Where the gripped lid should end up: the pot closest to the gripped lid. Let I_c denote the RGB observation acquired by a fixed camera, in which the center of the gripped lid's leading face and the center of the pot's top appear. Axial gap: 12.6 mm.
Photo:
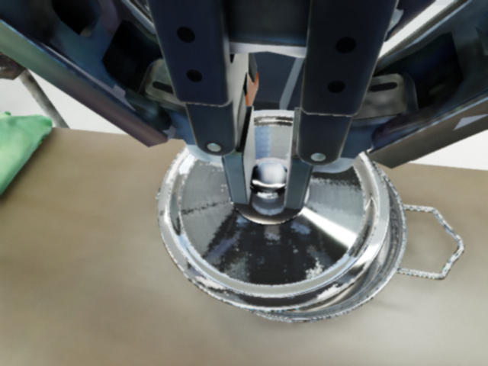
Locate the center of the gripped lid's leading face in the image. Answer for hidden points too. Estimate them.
[269, 193]
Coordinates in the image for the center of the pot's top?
[291, 208]
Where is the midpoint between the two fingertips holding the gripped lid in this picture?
[268, 183]
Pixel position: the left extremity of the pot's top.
[187, 211]
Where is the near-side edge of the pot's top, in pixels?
[298, 323]
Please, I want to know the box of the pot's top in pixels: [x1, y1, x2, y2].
[187, 133, 407, 322]
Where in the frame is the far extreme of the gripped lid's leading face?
[268, 112]
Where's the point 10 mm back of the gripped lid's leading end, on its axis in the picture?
[269, 180]
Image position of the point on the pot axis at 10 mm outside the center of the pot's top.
[291, 196]
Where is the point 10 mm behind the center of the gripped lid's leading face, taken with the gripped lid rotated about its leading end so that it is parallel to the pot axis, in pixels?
[268, 179]
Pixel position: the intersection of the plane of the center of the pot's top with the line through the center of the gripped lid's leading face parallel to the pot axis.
[270, 208]
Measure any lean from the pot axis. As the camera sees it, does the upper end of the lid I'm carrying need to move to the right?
No
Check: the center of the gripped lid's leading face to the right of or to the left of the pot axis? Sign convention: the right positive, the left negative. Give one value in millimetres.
-10
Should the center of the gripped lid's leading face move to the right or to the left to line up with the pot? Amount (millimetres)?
10 mm right
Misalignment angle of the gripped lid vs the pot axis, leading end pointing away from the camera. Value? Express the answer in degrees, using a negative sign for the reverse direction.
4
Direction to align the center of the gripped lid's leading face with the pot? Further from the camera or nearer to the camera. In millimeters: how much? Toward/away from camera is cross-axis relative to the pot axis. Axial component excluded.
0 mm
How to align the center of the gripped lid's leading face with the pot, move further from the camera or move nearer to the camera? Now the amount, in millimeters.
0 mm
